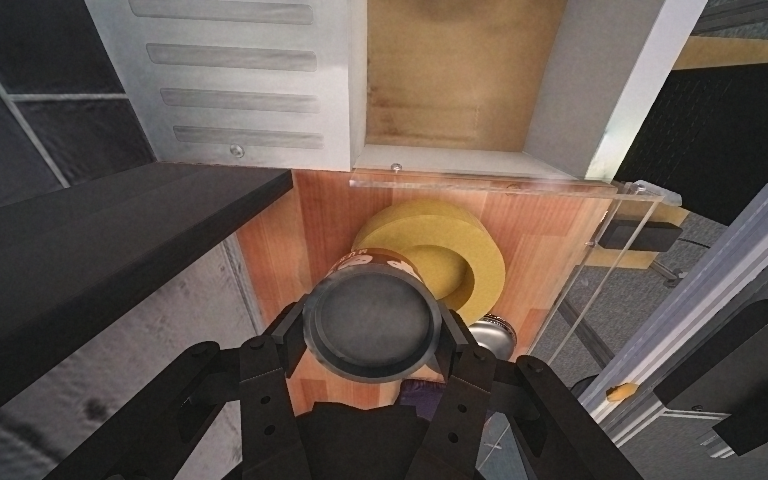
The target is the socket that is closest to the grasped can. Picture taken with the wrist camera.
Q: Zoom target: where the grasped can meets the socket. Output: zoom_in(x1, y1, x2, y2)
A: zoom_in(230, 130, 550, 450)
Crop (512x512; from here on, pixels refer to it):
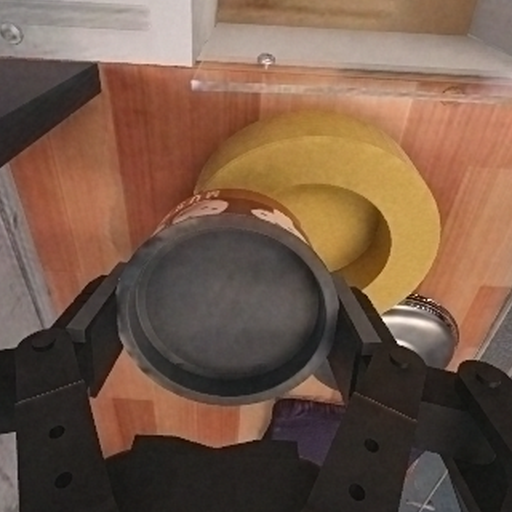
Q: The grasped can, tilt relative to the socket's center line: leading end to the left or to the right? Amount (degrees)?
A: left, 2.0 degrees
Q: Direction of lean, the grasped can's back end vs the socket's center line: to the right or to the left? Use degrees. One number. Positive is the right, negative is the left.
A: 2.0
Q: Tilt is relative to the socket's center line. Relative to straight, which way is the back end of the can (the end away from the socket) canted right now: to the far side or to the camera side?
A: Camera side
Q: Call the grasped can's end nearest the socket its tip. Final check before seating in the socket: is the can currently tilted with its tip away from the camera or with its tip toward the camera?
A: It is tilted with its tip 13.7° away from the camera.
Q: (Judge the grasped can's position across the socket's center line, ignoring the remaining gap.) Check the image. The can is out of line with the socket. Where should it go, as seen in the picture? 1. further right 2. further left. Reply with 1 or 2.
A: 1
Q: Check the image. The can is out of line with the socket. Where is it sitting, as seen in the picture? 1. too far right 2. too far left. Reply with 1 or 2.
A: 2
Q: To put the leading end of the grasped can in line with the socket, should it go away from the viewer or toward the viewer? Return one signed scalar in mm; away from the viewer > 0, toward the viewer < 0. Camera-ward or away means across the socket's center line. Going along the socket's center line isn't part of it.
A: 7.1
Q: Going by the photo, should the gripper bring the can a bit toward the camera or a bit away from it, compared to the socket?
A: A bit away from the camera, 7.1 mm.
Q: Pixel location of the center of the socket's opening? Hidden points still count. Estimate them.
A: [309, 251]
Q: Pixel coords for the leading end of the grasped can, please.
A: [231, 265]
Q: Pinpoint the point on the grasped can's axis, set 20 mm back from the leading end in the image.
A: [228, 297]
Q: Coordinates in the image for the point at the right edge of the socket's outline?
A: [390, 250]
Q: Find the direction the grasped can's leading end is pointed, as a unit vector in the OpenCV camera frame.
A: [0.02, -0.30, 0.95]
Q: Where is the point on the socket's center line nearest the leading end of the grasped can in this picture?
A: [312, 278]
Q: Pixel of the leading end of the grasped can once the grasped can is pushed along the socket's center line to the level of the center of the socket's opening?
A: [234, 238]
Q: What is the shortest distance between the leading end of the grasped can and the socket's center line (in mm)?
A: 31.2 mm
